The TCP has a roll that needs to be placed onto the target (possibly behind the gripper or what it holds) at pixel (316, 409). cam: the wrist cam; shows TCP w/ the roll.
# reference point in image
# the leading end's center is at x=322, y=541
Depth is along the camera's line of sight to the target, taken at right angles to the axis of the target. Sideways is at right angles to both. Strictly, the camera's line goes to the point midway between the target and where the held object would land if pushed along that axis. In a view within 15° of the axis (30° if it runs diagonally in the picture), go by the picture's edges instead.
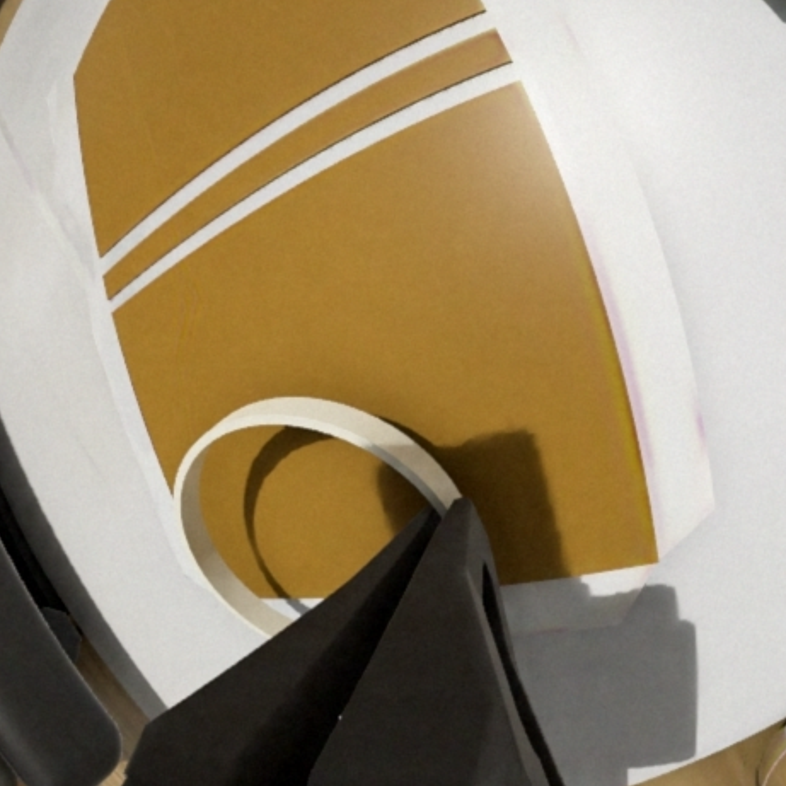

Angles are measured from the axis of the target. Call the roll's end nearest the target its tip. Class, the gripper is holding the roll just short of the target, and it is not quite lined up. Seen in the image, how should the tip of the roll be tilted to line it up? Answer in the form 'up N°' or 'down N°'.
down 13°
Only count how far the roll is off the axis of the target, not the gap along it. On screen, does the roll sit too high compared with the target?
No
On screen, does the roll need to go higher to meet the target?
Yes
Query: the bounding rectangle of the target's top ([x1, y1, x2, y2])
[107, 77, 662, 600]
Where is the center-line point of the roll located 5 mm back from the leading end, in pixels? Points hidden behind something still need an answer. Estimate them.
x=315, y=552
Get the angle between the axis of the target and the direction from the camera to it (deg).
36°
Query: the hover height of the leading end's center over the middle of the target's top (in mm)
13.5 mm
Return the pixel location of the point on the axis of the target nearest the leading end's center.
x=286, y=422
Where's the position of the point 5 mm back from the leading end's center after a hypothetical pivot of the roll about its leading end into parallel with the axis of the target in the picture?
x=312, y=549
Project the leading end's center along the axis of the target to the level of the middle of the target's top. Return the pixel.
x=347, y=519
